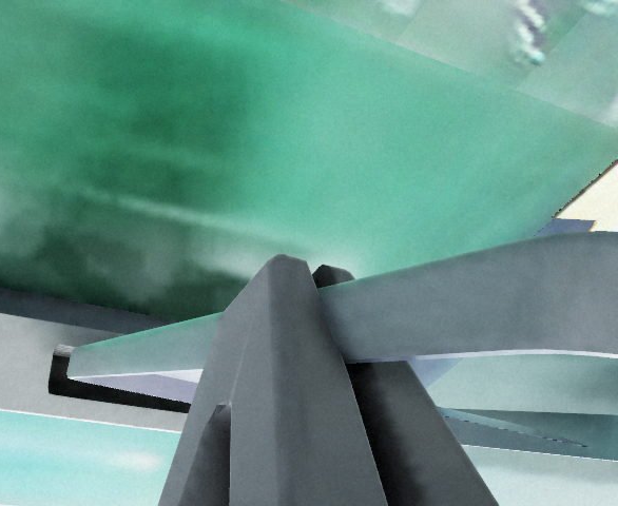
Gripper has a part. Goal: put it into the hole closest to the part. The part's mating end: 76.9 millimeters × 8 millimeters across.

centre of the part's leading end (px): (206, 391)
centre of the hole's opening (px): (200, 391)
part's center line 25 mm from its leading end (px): (243, 394)
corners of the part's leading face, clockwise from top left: (81, 350), (324, 402), (320, 429), (74, 380)
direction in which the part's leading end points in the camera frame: [-0.35, 0.14, 0.93]
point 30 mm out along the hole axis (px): (252, 390)
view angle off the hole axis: 24°
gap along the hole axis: 4 mm
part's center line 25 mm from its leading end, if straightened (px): (250, 391)
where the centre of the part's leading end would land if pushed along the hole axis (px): (200, 391)

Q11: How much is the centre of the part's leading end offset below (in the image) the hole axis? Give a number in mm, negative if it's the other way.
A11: 0

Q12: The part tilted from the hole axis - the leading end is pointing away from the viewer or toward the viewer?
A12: away

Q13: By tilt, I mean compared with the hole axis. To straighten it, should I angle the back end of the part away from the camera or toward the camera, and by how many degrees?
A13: Away from the camera, 4 degrees

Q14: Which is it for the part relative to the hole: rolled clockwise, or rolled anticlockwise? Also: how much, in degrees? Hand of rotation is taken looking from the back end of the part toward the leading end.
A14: 3° clockwise

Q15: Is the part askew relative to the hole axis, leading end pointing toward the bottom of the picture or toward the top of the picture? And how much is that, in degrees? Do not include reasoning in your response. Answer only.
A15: 1° up
